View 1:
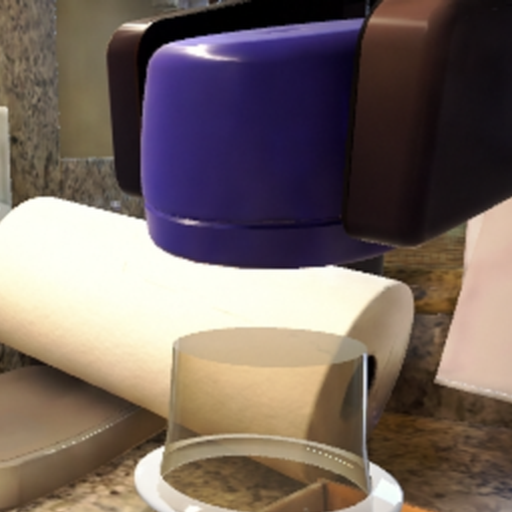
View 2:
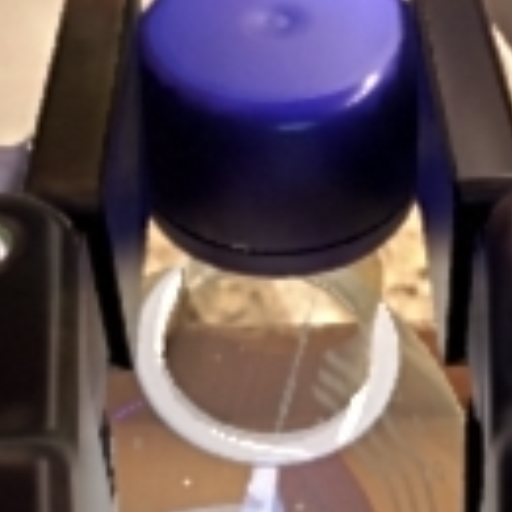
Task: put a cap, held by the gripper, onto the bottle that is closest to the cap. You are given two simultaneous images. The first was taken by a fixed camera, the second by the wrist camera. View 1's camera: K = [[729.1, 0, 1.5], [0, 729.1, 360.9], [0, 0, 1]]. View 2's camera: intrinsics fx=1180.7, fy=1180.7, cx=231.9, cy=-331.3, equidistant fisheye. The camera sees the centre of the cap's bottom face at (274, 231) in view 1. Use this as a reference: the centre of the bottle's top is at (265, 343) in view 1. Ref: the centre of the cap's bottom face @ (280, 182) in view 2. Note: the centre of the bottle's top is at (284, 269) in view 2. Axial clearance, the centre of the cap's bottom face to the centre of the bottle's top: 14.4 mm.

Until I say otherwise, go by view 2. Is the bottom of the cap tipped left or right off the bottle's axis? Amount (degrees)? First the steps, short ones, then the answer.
Bottom at (280, 182)
20 mm back along its center line: (277, 35)
If it were straight, that would be at (303, 56)
The difference has a component of 30.8 px left
At about 10.43 px/mm, that's 30.8 / 10.43 = 3.0 mm
Its top leans asin(3.0 / 20) = 9° that way, so its bottom points right
So: right, 9°
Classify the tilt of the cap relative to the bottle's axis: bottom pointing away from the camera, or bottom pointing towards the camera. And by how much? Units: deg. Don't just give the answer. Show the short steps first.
If it were straight, the cap would be seen about 38° from end-on
It's seen about 46° from end-on
Its top leans 46 - 38 = 8° away from the camera, so its bottom points towards the camera
So: towards, 8°
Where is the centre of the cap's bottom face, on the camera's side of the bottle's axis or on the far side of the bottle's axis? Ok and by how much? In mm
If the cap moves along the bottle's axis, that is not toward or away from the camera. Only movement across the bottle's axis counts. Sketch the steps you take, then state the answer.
View 2: bottom at (280, 182), bottle at (284, 269)
View 1: bottom at (274, 231), bottle at (265, 343)
Let g be the gap along the axis, d the offset away from view 2's camera, and s the offset to the right in view 2
s ≈ -2.3 mm
In view 2 it looks 9.2 mm out along the axis: 0.56 g + 0.83 d + 0.01 s = 9.2
In view 1 it looks 13.4 mm out along the axis: 0.97 g - 0.15 d + 0.16 s = 13.4
Solving: g = 14.4 mm, d = 1.4 mm
So: far side, 1.4 mm
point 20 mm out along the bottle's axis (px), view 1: (271, 182)
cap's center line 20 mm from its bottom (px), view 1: (282, 49)
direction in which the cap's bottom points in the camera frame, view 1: [0.11, 0.90, 0.42]
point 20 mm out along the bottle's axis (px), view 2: (307, 165)
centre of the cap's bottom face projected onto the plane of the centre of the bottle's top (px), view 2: (266, 256)
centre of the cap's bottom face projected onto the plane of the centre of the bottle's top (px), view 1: (270, 348)
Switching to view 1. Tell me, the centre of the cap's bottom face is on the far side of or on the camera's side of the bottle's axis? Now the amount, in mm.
camera's side, 2.7 mm
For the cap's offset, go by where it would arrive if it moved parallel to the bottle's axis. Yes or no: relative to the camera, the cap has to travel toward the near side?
No
